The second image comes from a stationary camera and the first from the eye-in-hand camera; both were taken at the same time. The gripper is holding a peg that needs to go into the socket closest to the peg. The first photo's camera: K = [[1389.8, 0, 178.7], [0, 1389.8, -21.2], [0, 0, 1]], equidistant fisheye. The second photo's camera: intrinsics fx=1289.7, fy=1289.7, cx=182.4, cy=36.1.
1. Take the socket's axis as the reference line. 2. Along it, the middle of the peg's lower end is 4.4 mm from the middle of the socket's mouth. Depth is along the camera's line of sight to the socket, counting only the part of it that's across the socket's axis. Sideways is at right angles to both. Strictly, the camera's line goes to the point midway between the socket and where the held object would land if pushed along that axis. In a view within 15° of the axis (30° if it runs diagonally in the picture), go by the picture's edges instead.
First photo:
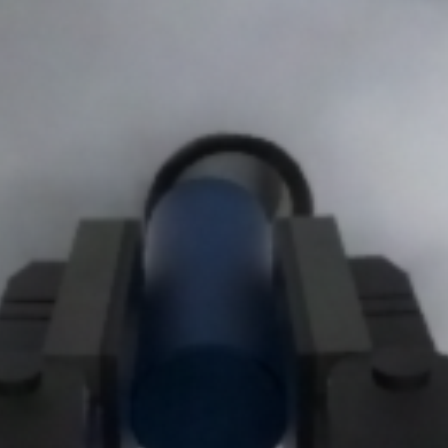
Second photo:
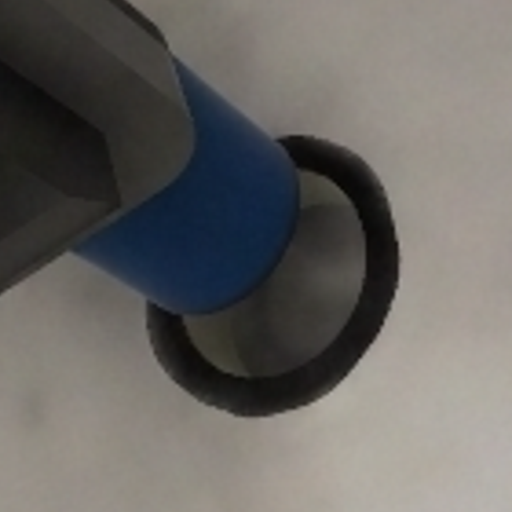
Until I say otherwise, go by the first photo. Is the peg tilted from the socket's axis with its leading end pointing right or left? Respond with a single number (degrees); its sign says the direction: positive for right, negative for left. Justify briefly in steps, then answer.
Leading end at (208, 232)
30 mm back along its center line: (208, 332)
If it were straight, that would be at (237, 326)
The difference has a component of 29.0 px left
At about 9.13 px/mm, that's 29.0 / 9.13 = 3.2 mm
Its tail end leans asin(3.2 / 30) = 6° that way, so its leading end points right
So: 6
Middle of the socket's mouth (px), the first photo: (228, 213)
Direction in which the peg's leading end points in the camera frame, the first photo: [0.02, -0.19, 0.98]
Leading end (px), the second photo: (217, 222)
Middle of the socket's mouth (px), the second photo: (266, 268)
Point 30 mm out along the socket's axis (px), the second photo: (32, 123)
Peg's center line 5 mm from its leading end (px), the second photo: (180, 195)
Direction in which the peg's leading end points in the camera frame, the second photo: [0.57, 0.49, 0.66]
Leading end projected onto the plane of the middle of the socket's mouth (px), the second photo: (245, 240)
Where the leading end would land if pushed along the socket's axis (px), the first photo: (205, 220)

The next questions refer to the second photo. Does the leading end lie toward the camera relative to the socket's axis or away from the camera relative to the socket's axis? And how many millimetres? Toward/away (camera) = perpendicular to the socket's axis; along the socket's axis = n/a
Away, 3.1 mm

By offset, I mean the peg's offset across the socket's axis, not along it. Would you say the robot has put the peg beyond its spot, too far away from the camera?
Yes
